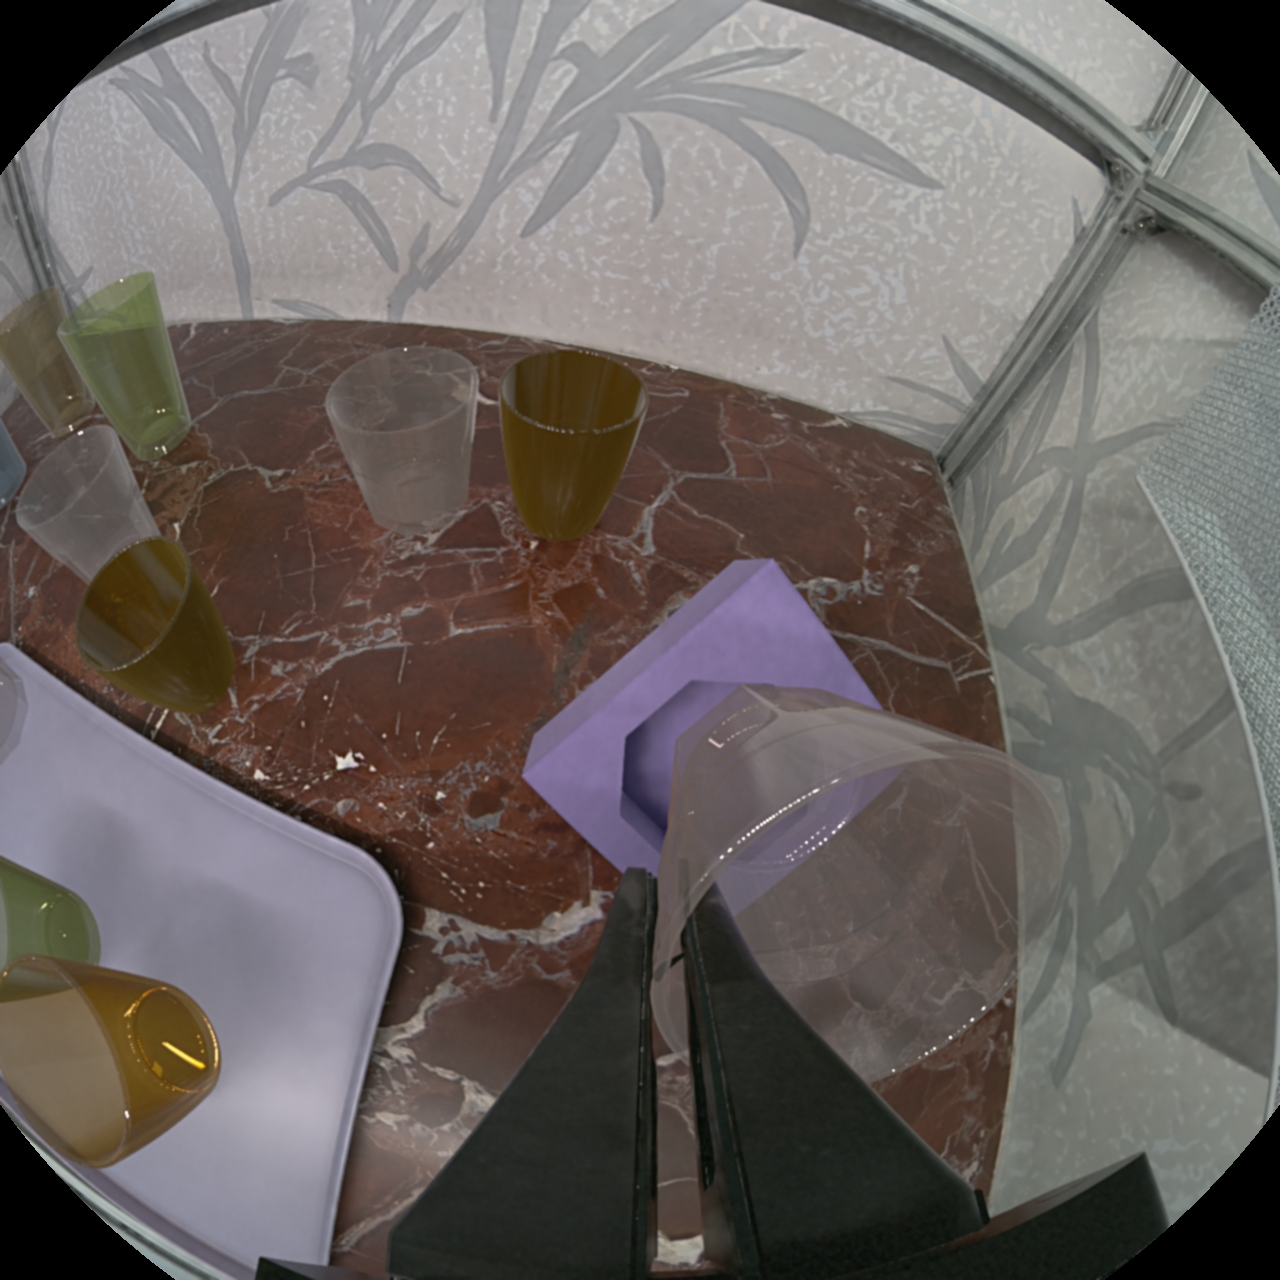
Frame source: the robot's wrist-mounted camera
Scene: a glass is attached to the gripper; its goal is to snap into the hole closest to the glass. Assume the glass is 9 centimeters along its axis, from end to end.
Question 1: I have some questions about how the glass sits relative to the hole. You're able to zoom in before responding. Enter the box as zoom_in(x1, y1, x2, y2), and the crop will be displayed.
zoom_in(450, 470, 910, 930)
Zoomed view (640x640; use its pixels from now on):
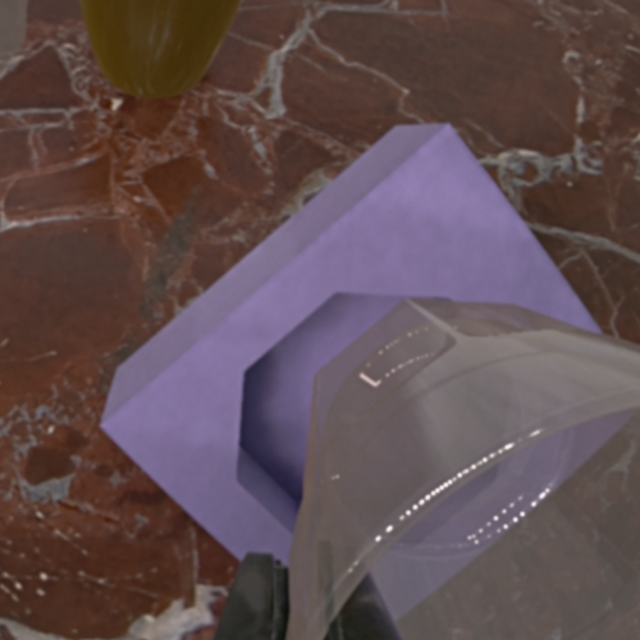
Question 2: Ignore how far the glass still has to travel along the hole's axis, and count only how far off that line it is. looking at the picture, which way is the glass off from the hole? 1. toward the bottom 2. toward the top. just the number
2
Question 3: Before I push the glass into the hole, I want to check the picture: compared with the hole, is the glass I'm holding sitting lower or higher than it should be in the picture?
higher
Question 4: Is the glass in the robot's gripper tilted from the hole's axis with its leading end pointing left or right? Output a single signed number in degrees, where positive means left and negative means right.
-3
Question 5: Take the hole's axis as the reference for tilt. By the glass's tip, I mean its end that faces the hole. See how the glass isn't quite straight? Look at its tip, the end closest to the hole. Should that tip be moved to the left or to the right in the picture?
Left
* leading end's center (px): (440, 429)
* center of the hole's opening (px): (378, 430)
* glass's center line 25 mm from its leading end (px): (472, 475)
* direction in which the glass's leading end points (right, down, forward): [-0.04, -0.14, 0.99]
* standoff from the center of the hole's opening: 18.5 mm
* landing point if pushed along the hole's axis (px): (417, 402)
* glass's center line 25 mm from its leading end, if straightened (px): (479, 473)
